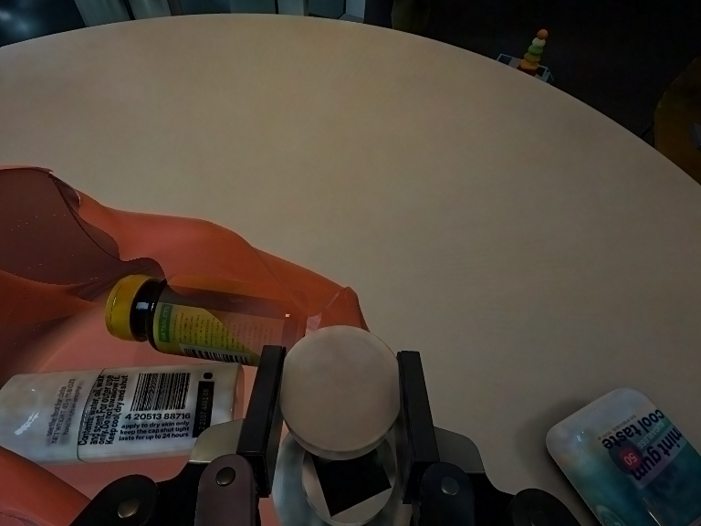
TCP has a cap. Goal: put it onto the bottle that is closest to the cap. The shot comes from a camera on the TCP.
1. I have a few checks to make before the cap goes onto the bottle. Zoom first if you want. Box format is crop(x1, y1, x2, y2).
crop(160, 206, 480, 526)
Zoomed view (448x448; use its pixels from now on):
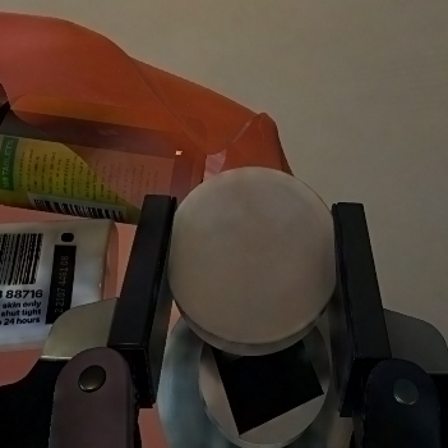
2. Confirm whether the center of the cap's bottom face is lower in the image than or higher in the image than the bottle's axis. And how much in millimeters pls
19.8 mm higher
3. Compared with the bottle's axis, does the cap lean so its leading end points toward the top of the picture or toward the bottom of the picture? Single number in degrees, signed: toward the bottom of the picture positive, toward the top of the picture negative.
1
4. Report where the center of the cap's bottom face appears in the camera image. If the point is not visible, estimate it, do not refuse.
(252, 264)
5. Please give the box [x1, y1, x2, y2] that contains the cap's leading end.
[169, 188, 333, 355]
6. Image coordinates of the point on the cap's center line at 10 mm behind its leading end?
(253, 250)
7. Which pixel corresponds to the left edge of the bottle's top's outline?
(198, 364)
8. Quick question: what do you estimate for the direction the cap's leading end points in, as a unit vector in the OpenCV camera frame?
[-0.04, 0.59, 0.81]
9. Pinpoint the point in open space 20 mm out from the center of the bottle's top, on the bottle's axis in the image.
(269, 351)
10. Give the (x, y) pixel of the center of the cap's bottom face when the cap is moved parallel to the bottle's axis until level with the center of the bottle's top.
(251, 278)
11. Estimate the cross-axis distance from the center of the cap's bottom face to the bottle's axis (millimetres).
20.2
